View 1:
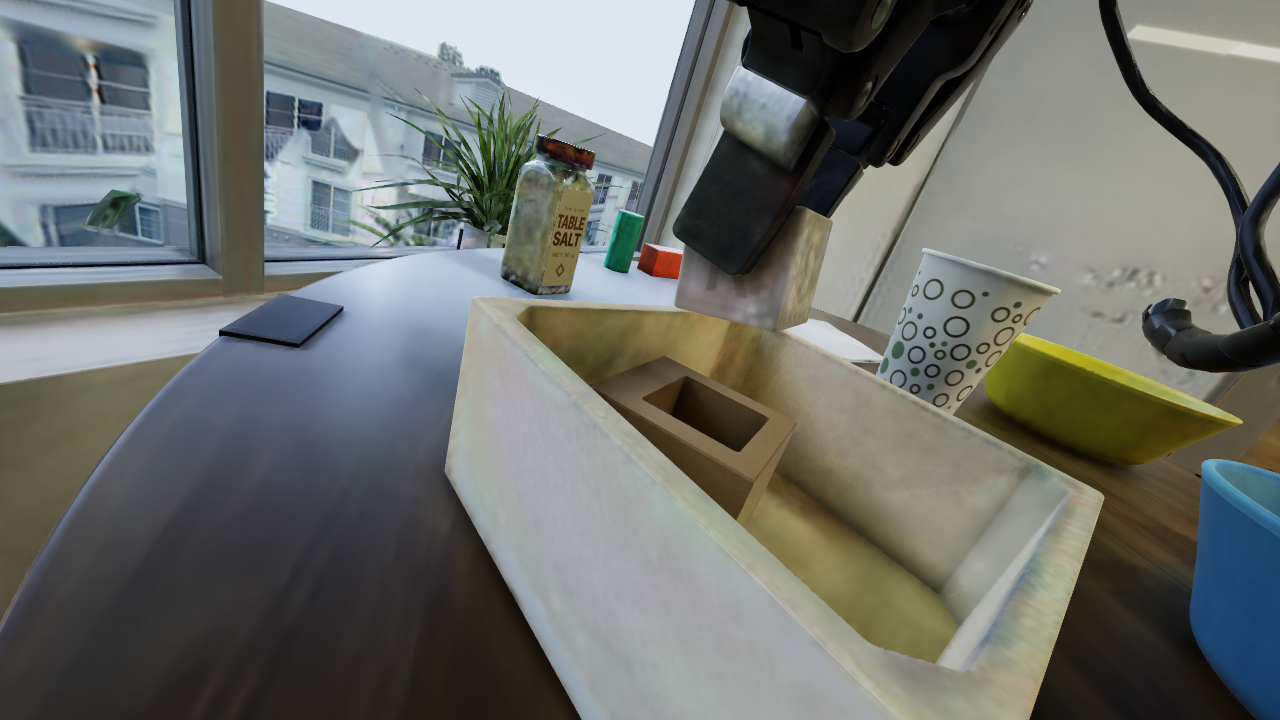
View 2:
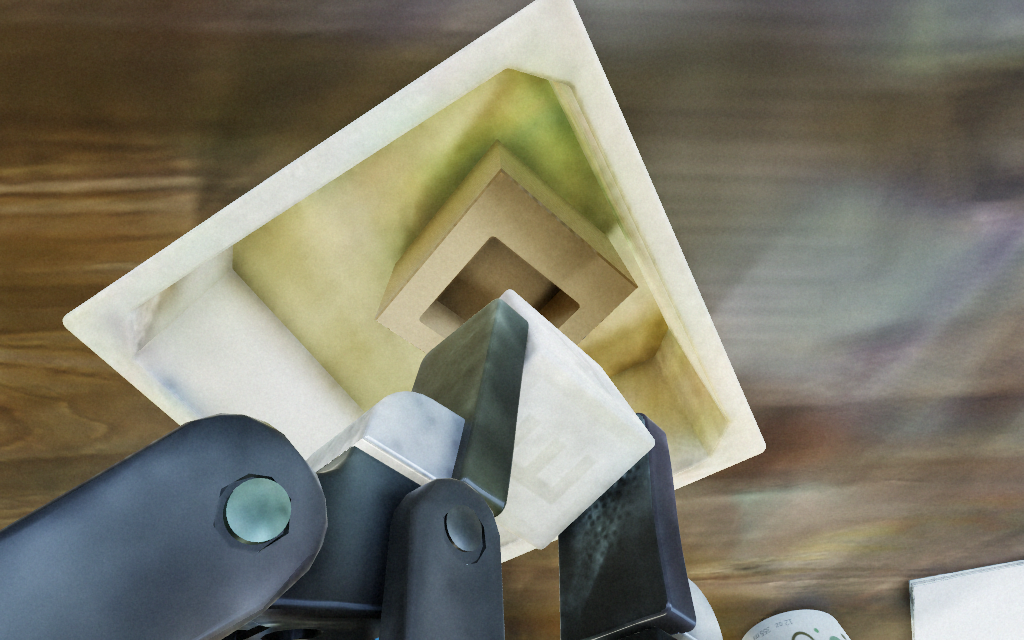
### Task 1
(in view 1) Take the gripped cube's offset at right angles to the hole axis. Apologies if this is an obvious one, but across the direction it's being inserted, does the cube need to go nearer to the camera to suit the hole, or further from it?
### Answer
nearer
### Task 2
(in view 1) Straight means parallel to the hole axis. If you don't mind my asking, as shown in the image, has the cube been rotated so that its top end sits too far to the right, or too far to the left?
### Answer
Its top end sits 9° too far to the left.
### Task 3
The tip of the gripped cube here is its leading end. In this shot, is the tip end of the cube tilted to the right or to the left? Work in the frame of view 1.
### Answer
It's tilted to the right.
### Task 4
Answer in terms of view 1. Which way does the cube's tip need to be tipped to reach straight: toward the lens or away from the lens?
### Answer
Away from the lens, by 4°.
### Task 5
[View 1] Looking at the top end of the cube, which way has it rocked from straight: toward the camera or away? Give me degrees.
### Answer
Away from the camera, 4°
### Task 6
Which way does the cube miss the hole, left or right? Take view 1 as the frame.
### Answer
left
